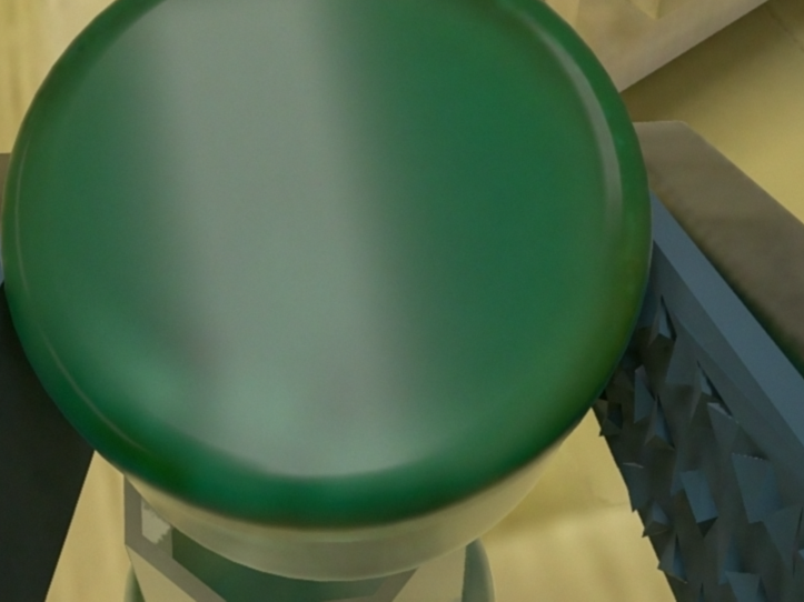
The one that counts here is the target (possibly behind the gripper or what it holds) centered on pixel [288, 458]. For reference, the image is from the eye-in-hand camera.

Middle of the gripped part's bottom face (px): [331, 323]
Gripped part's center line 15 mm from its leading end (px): [324, 243]
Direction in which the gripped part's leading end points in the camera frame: [0.06, 0.42, 0.91]
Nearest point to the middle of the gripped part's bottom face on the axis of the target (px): [271, 322]
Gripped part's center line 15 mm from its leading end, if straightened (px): [322, 180]
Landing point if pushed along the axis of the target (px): [340, 460]
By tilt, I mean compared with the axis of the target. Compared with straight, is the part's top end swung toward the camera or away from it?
The top end is swung toward the camera.
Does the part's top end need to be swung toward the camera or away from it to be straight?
The top end needs to be swung away from the camera.
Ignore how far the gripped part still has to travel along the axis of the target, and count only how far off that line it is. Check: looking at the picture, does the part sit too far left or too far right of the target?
Too far right
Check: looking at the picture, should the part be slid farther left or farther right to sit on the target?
Farther left
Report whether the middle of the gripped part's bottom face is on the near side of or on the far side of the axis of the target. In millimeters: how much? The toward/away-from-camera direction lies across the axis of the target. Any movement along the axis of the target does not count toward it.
1 mm to the near side
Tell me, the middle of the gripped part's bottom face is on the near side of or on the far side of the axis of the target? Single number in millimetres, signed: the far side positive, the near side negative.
-1
